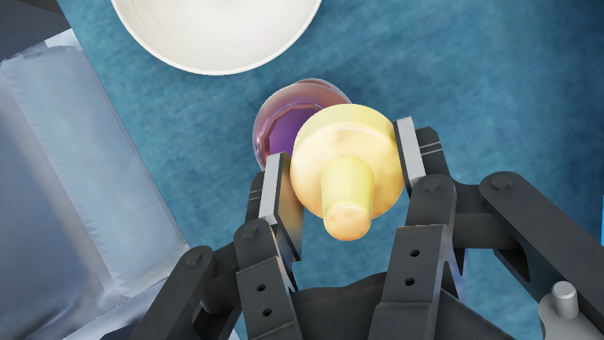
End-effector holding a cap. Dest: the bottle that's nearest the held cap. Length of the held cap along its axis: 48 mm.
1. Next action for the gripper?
Tilt the cap's rear end 23 deg up in the image, pivoting on its leading end. Shift the cap 17.4 mm left and 0.7 mm up in the image. Then guide it straight on.
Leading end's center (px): x=347, y=152
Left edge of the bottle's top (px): x=260, y=147
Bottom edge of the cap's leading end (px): x=347, y=198
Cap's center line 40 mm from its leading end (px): x=347, y=209
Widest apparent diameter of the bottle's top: 88 px
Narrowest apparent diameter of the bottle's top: 86 px
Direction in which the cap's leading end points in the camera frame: [0.07, -0.49, 0.87]
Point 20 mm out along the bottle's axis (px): x=299, y=152
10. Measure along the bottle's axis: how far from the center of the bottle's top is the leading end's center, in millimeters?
Can't tell exactly when looking along the axis: roughly 3 to 27 mm. A look from the side would settle it.
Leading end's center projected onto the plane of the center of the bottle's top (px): x=347, y=150
